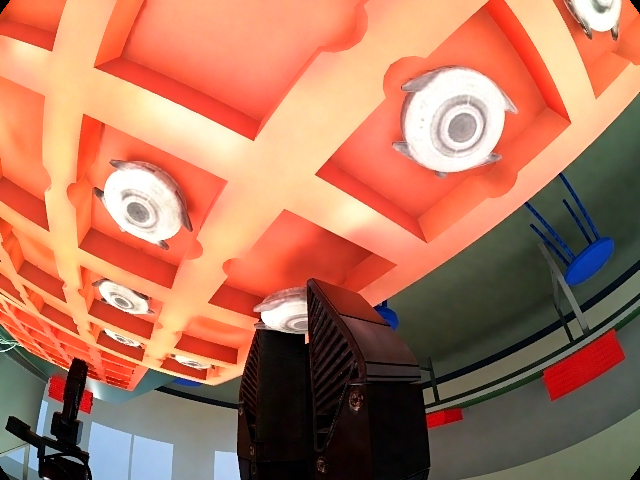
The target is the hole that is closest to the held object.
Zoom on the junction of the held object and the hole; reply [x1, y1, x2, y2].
[150, 30, 540, 420]
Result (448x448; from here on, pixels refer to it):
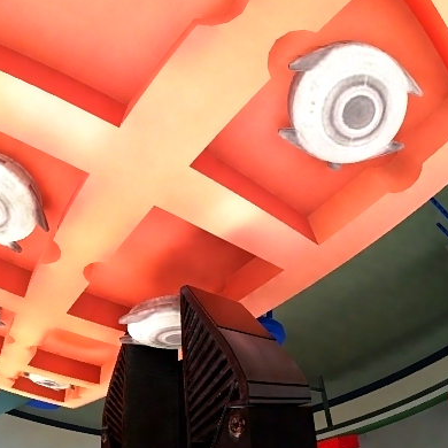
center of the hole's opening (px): (163, 295)
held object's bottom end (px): (179, 315)
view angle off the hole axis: 56°
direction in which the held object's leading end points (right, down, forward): [-0.07, -0.79, 0.60]
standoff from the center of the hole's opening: 10 mm
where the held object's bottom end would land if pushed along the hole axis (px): (178, 295)
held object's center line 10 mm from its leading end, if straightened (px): (179, 336)

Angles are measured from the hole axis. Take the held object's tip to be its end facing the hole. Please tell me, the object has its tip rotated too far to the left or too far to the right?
Too far to the left.

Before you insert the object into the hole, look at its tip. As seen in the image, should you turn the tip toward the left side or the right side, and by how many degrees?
The right side, 2 degrees

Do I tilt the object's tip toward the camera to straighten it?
No.
